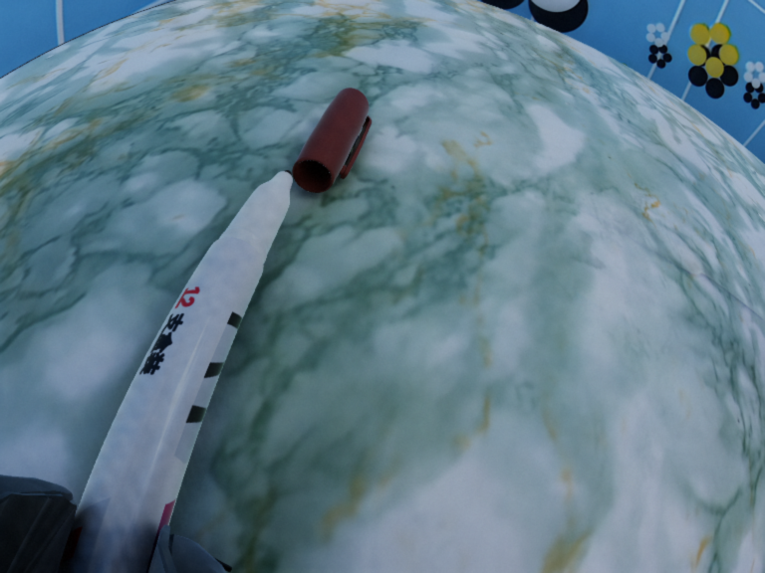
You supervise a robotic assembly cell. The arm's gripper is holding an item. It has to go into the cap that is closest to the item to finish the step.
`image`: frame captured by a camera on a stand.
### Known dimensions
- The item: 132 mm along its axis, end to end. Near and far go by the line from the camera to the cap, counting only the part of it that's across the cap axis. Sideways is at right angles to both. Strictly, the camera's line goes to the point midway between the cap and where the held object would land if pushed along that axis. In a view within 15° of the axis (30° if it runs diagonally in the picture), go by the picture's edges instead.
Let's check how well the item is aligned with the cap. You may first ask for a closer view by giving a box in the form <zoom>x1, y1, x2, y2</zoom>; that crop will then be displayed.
<zoom>210, 80, 380, 250</zoom>
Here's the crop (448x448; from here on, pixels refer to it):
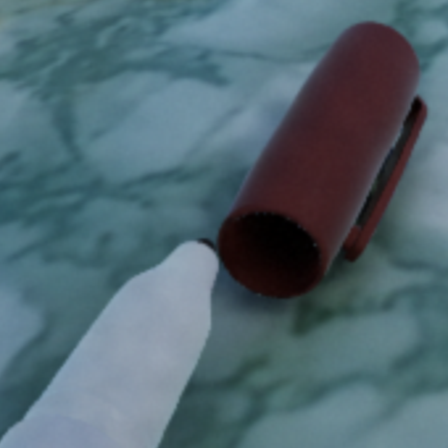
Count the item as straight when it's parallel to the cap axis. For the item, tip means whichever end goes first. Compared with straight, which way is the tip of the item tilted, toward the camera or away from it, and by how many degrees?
Away from the camera, 10°
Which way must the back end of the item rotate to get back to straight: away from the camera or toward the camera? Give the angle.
Away from the camera, 10°
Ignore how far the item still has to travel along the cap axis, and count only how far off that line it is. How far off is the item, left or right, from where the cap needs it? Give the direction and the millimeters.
5 mm left
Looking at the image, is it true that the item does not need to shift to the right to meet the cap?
No
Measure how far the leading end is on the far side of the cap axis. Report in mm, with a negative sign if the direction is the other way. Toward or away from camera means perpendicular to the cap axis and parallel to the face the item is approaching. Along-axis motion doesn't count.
0
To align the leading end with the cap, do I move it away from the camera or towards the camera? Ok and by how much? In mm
0 mm
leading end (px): [207, 244]
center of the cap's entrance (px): [270, 255]
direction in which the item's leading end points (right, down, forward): [0.08, -0.68, 0.73]
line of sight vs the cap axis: 41 deg
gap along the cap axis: 3 mm
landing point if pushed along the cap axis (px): [219, 224]
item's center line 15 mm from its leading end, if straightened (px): [142, 354]
